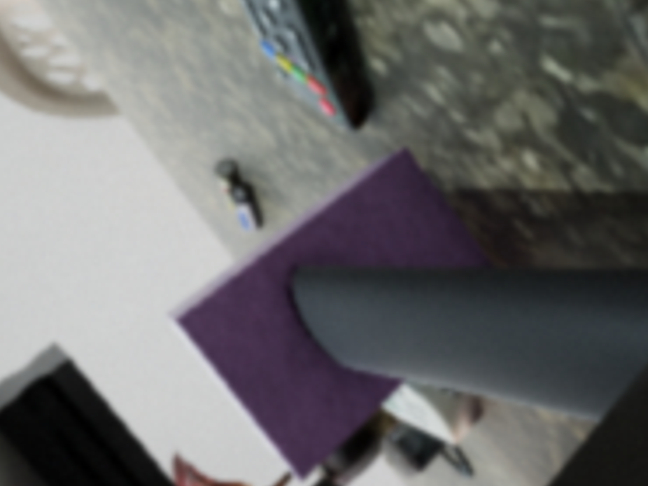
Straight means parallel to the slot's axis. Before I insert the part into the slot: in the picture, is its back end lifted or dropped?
Dropped

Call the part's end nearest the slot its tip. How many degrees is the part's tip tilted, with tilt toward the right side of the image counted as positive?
-15°
